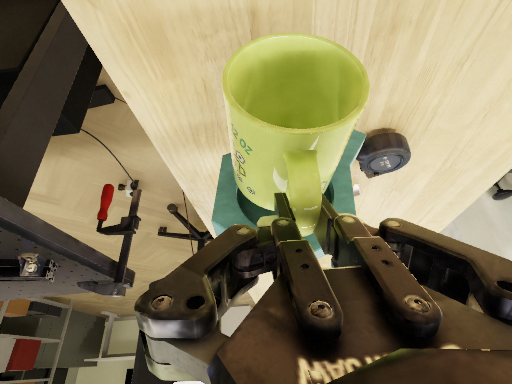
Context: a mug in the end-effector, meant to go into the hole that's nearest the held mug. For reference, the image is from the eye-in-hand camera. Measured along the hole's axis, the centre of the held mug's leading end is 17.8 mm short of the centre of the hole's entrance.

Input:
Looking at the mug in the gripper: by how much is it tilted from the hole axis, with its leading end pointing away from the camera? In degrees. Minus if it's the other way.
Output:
2

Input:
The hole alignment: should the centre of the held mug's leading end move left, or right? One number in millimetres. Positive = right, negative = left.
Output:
5.2

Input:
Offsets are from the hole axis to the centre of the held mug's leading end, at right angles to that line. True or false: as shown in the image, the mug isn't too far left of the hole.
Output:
False

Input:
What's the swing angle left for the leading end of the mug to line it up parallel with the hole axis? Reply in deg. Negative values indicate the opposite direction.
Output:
-1

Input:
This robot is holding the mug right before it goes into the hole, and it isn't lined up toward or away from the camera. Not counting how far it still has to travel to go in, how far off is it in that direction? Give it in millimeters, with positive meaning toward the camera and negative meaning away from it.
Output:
-9.5 mm
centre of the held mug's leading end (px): (281, 168)
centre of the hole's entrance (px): (284, 189)
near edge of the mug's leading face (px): (275, 211)
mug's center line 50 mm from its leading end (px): (287, 129)
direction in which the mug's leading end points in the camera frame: [-0.01, 0.49, 0.87]
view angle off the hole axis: 33°
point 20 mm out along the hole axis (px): (286, 176)
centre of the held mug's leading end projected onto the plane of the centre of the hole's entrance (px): (280, 180)
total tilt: 2°
